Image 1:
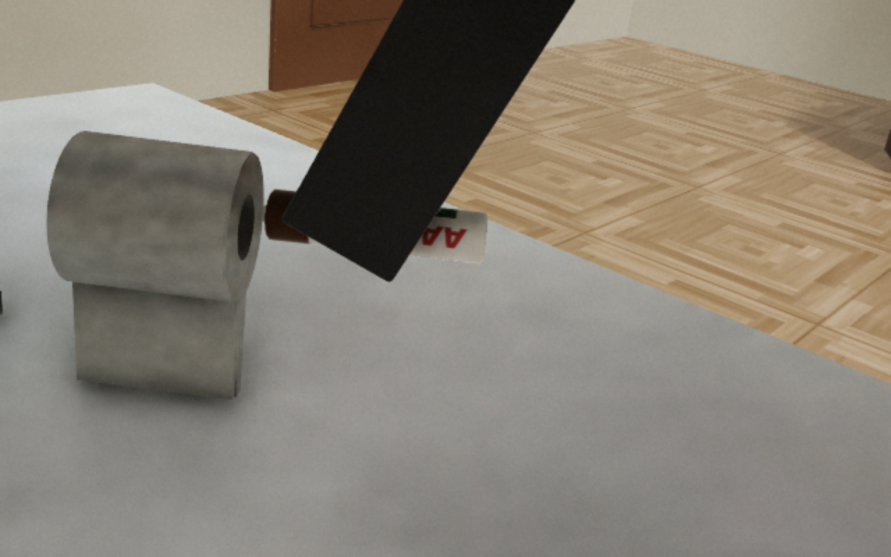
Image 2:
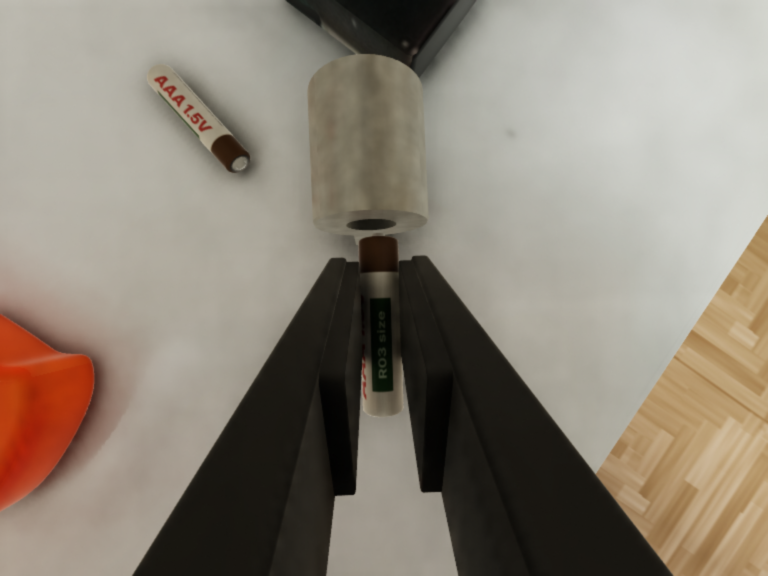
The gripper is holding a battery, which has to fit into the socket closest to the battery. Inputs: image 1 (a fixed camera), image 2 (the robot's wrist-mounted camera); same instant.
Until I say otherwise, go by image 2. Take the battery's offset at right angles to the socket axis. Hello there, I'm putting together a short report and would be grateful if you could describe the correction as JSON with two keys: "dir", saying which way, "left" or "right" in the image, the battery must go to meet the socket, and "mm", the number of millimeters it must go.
{"dir": "left", "mm": 2}
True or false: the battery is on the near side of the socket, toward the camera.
True
